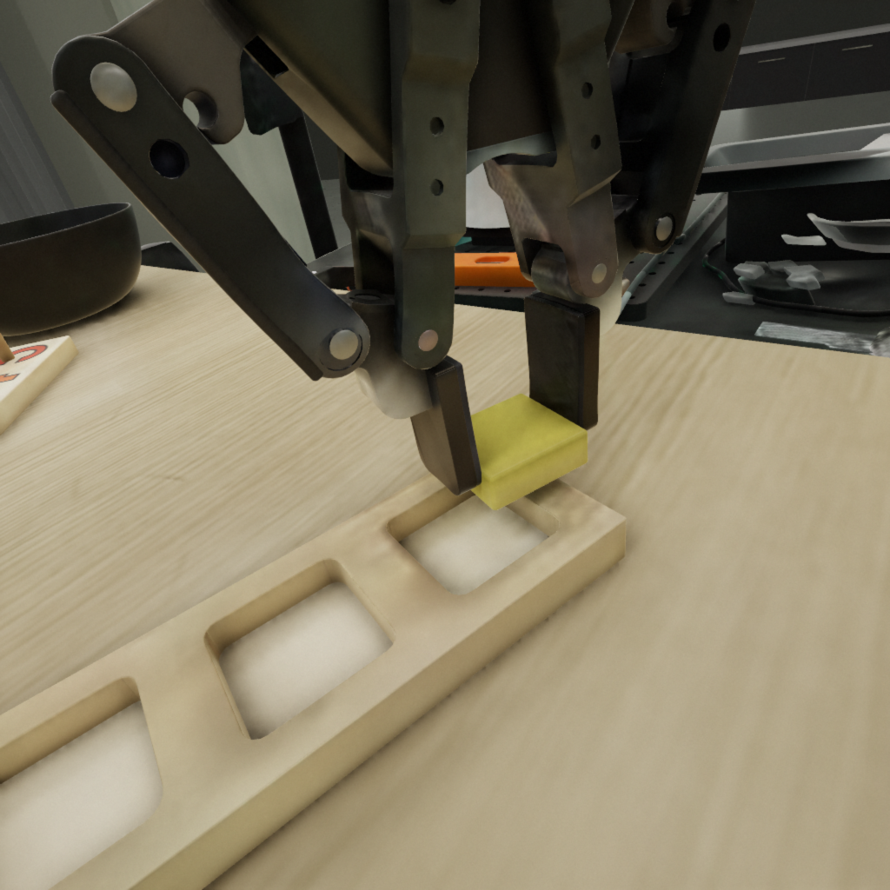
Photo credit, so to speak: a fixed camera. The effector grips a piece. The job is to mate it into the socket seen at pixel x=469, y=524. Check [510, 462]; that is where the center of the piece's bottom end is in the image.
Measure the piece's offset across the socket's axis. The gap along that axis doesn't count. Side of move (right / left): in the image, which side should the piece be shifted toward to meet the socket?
Left

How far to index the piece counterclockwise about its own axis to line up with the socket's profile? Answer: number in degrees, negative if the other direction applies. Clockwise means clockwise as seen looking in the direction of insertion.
6

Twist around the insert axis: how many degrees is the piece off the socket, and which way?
6°, clockwise

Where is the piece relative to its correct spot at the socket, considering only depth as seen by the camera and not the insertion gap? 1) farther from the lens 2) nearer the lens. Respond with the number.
1

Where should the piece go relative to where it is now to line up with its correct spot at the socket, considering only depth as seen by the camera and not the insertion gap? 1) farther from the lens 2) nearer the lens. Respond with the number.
2

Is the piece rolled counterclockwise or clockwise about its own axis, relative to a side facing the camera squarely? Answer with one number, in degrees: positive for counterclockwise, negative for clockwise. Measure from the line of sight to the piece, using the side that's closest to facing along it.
32

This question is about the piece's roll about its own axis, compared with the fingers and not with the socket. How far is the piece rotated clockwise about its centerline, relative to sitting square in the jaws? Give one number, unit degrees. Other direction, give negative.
0
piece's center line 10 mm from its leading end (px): [507, 433]
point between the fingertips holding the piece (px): [510, 451]
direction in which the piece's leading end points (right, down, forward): [0.15, 0.82, 0.55]

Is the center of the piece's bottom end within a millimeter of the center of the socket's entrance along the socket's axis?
no
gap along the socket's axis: 5.8 mm
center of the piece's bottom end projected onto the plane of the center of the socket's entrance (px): [512, 478]
